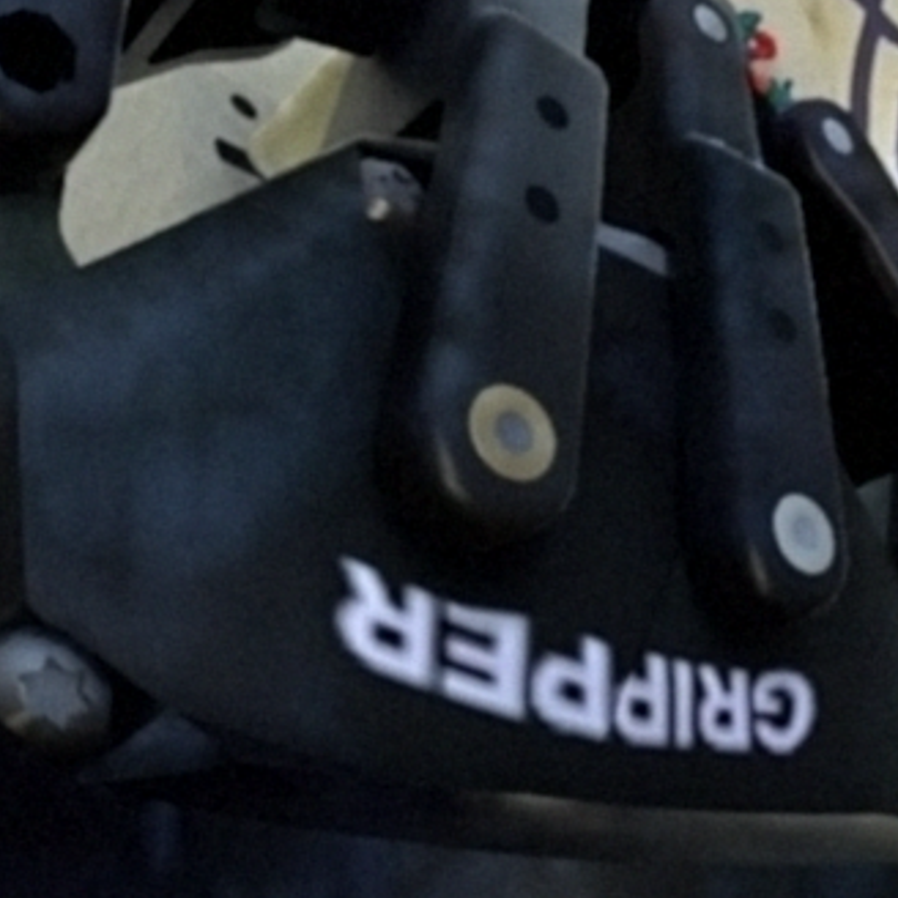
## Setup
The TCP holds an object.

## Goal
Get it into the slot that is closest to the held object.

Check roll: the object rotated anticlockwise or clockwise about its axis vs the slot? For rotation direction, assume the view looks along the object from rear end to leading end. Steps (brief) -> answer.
Across its leading end, its midline runs from (243, 158) to (295, 193)
Matched to the slot, that would run from (242, 165) to (295, 187)
So it's rolled about 19° clockwise
Answer: clockwise
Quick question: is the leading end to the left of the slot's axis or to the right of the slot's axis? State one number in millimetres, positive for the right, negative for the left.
3.5
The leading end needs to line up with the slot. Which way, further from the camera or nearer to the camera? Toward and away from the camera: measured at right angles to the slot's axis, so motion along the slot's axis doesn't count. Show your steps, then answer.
Leading end at (269, 176), slot at (251, 163)
Gap along the axis ≈ 2.8 mm
Pushed straight in, it lands at (259, 186)
Its miss has a component of 11.3 px nearer to the camera
Scale that way ≈ 3.12 px/mm
Offset = 11.3 / 3.12 = 3.6 mm
Answer: further
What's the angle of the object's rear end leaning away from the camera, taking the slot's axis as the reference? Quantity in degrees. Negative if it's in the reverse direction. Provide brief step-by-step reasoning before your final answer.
If it were straight, the object would be seen about 60° from end-on
It's seen about 55° from end-on
Its rear end leans 60 - 55 = 5° nearer to the camera, so its leading end points further from the camera
Answer: -5
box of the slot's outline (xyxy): [214, 137, 287, 189]
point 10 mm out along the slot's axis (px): (288, 125)
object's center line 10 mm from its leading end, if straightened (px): (307, 137)
